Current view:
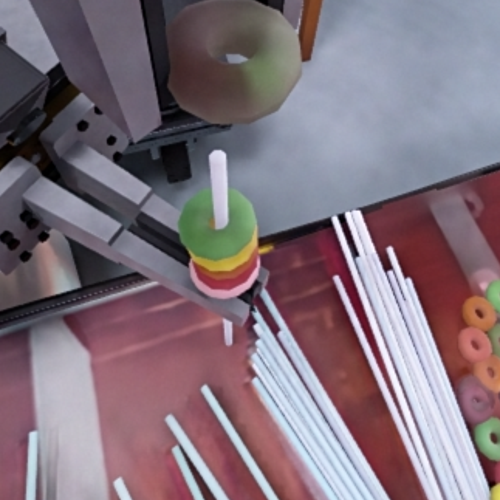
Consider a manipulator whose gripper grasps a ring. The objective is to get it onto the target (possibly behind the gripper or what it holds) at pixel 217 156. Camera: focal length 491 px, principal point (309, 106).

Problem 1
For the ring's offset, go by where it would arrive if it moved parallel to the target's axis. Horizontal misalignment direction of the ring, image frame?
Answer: right
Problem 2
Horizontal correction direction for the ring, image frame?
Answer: left
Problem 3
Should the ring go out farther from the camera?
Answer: Yes
